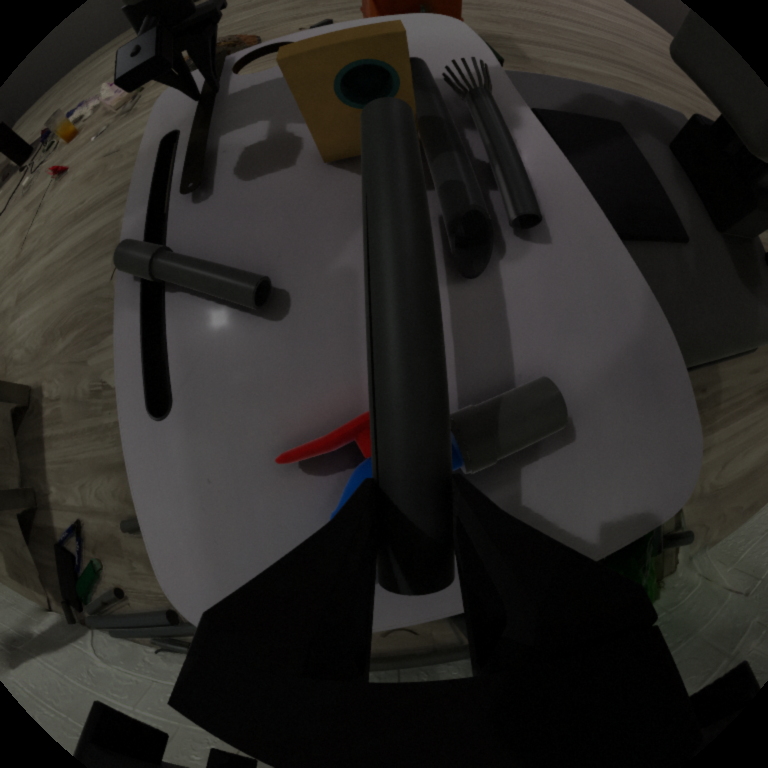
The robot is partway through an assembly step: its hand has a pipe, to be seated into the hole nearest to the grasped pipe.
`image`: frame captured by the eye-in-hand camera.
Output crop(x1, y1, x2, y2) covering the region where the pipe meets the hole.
crop(180, 50, 500, 370)
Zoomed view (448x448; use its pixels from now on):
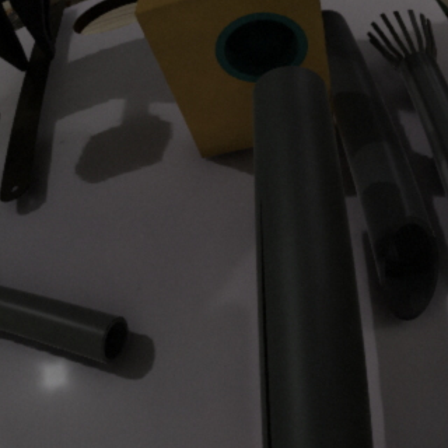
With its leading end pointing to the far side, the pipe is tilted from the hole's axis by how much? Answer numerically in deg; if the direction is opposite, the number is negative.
0
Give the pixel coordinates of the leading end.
(289, 93)
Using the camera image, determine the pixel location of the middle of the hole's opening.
(261, 49)
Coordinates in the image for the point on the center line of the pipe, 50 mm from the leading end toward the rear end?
(298, 183)
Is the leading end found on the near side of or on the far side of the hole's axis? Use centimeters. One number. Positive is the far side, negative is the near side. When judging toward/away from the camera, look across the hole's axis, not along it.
-0.05
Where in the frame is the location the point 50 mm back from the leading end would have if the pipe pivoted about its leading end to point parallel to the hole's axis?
(308, 182)
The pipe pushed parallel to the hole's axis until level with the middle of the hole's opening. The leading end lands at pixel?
(279, 45)
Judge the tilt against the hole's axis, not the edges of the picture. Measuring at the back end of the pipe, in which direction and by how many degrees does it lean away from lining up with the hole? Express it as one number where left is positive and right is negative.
+3°
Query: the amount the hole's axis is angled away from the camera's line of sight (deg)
31 degrees
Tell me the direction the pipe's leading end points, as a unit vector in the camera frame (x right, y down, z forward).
[-0.05, -0.99, 0.13]
